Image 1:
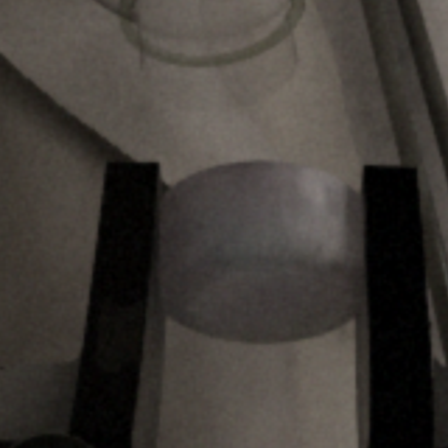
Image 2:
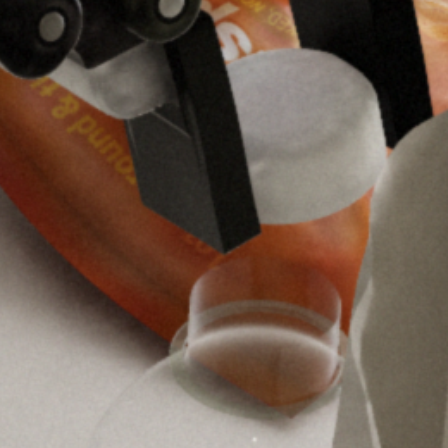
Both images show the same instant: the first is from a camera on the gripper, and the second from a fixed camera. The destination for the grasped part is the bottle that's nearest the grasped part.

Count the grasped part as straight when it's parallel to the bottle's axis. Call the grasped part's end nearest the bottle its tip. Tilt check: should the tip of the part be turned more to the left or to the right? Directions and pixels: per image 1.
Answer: left
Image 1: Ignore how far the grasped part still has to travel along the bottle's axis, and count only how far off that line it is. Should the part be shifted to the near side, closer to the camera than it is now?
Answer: Yes
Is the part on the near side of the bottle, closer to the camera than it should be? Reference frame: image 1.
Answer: No
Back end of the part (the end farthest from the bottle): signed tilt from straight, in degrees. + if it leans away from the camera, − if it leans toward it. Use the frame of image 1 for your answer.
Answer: -6°
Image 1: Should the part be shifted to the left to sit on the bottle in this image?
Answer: Yes
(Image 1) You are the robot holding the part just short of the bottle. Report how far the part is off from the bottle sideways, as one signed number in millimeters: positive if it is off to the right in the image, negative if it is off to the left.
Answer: +2.6 mm
